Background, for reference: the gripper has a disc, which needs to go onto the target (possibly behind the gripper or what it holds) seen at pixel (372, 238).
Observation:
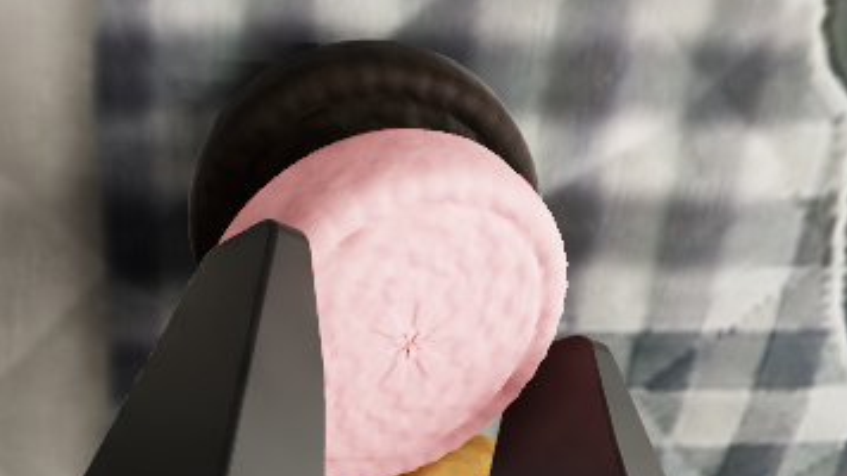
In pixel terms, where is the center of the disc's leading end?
[367, 290]

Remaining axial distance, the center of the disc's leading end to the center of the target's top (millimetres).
11 mm

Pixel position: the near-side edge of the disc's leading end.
[330, 138]

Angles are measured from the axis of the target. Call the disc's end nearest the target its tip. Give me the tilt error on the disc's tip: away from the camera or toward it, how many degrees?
Toward the camera, 10°

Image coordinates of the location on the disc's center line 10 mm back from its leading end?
[408, 344]

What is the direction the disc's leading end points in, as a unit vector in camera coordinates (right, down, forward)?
[-0.42, -0.53, 0.73]

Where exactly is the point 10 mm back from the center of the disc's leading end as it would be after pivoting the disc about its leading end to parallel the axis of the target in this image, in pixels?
[381, 339]

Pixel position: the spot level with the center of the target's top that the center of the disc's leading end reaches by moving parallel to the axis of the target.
[354, 243]
